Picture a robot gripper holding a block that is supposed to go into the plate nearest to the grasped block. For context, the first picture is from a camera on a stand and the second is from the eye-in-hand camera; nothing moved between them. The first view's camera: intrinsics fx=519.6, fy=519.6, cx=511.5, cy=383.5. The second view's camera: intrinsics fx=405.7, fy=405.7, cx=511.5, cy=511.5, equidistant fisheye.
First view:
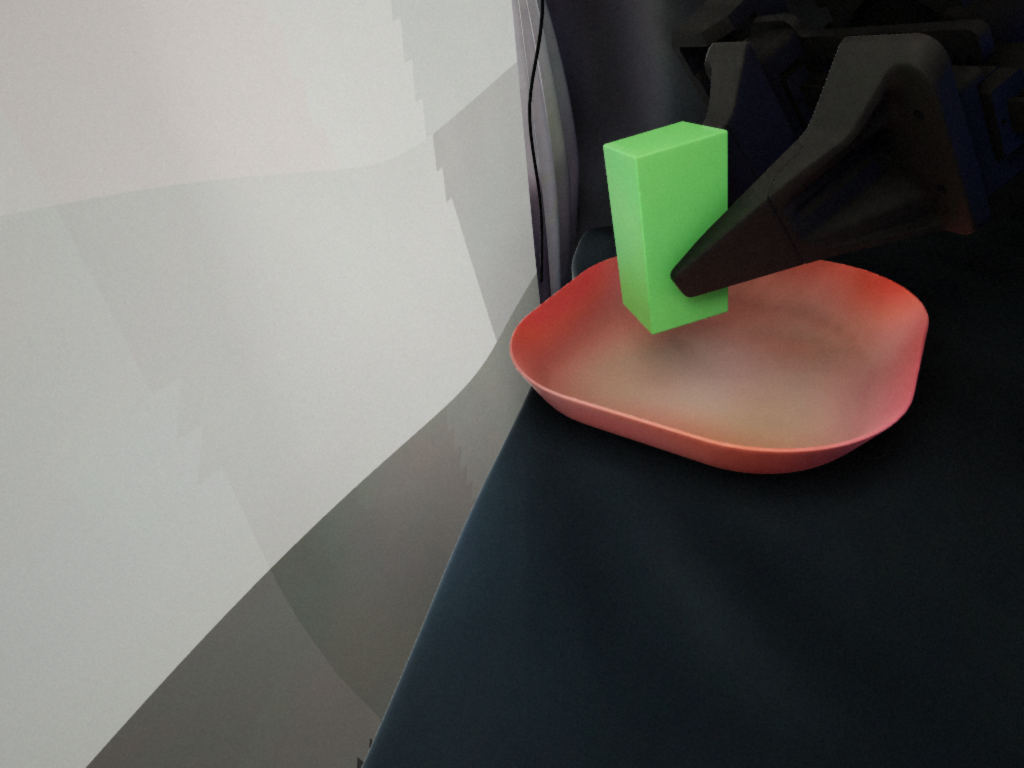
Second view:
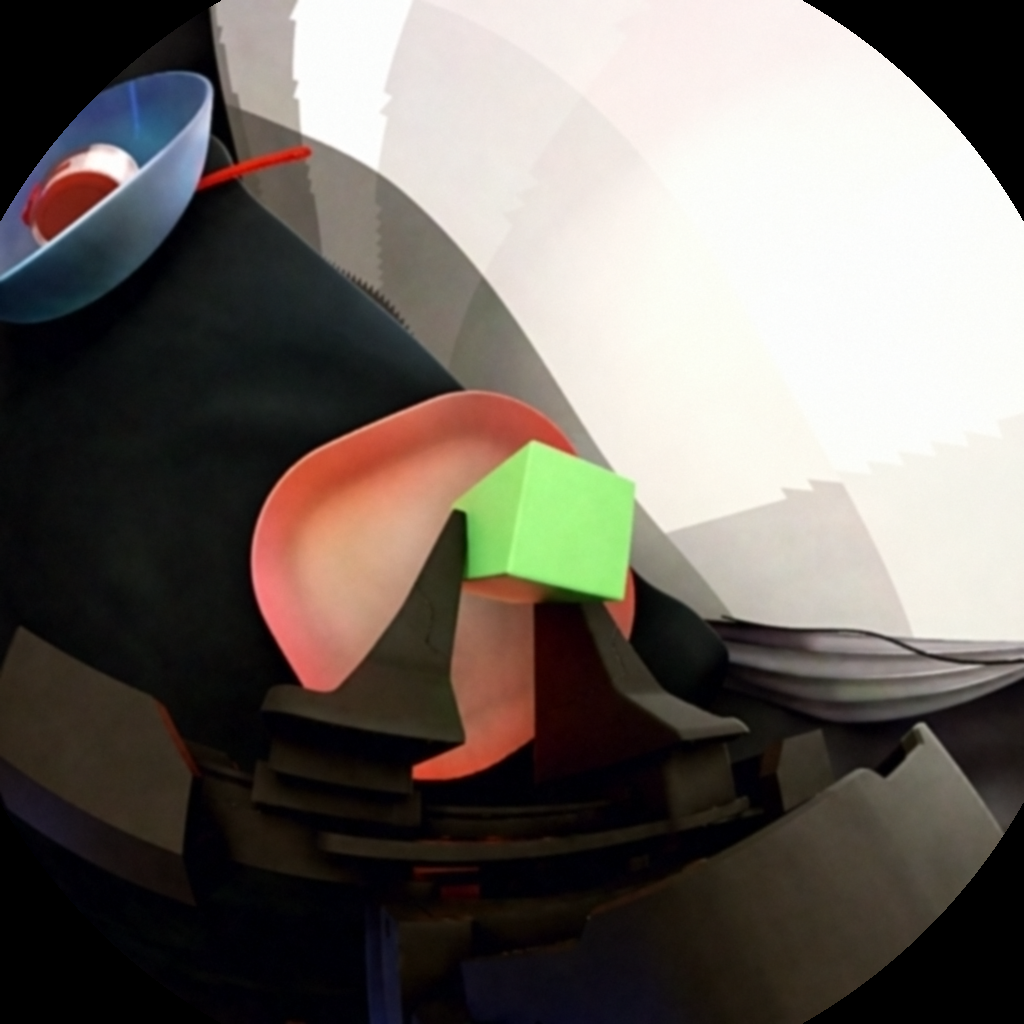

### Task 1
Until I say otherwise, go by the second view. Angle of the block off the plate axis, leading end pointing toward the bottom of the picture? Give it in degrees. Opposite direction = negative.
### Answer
5
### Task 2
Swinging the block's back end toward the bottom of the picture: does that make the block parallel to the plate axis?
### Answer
yes
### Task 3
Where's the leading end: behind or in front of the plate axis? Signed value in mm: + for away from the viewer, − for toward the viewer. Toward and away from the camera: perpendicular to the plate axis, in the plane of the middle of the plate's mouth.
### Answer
4
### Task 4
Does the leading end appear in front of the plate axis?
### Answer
no
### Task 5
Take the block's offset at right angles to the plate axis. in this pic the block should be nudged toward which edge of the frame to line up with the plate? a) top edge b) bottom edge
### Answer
b
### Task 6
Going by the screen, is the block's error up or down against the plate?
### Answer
The error is up on the screen.
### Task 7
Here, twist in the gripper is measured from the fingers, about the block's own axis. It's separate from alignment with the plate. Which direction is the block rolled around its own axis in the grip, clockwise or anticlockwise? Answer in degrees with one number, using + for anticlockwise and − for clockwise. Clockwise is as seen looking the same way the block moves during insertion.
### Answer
0
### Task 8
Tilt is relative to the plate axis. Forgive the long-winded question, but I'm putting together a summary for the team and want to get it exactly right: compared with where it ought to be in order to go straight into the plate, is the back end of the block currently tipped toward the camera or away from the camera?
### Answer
Away
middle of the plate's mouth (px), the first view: (705,317)
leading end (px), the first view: (672,308)
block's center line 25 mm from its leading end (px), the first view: (668,244)
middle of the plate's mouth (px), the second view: (464,588)
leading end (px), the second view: (482,553)
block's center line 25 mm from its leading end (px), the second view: (512,544)
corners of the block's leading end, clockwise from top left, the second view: (452,502), (526,525), (512,603), (433,585)
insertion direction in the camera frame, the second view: [-0.37, 0.12, 0.92]
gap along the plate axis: 6 mm
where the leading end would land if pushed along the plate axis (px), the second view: (477,554)
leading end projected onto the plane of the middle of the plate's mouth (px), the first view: (672,322)
